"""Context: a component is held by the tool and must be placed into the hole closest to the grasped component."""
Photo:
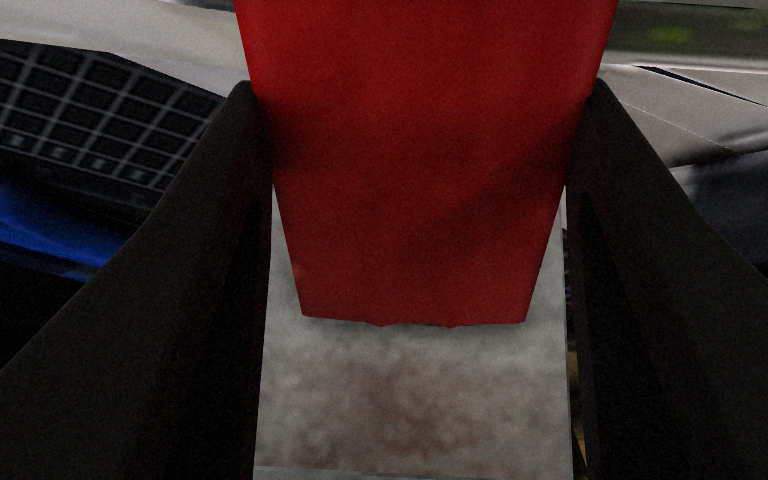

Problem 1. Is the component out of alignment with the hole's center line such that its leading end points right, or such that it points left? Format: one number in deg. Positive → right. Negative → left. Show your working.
Leading end at (412, 317)
50 mm back along its center line: (417, 176)
If it were straight, that would be at (445, 203)
The difference has a component of 33.9 px left
At about 6.77 px/mm, that's 33.9 / 6.77 = 5.0 mm
Its back end leans asin(5.0 / 50) = 6° that way, so its leading end points right
Final answer: 6
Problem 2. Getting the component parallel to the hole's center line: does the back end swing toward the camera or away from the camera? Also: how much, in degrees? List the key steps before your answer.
Leading end at (412, 317)
50 mm back along its center line: (417, 176)
If it were straight, that would be at (445, 203)
The difference has a component of 19.6 px away from the camera
At about 5.97 px/mm, that's 19.6 / 5.97 = 3.3 mm
Its back end leans asin(3.3 / 50) = 4° that way, so its leading end points toward the camera
Final answer: toward, 4 degrees
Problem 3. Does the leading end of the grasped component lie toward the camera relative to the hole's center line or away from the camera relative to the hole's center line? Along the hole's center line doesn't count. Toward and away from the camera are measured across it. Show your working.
Leading end at (412, 317), hole at (411, 311)
Gap along the axis ≈ 8.3 mm
Pushed straight in, it lands at (409, 330)
Its miss has a component of 19.2 px toward the camera
Scale that way ≈ 4.57 px/mm
Offset = 19.2 / 4.57 = 4.2 mm
Final answer: toward
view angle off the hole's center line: 21 degrees
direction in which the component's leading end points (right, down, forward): [0.01, 0.49, 0.87]
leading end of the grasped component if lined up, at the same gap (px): (415, 297)
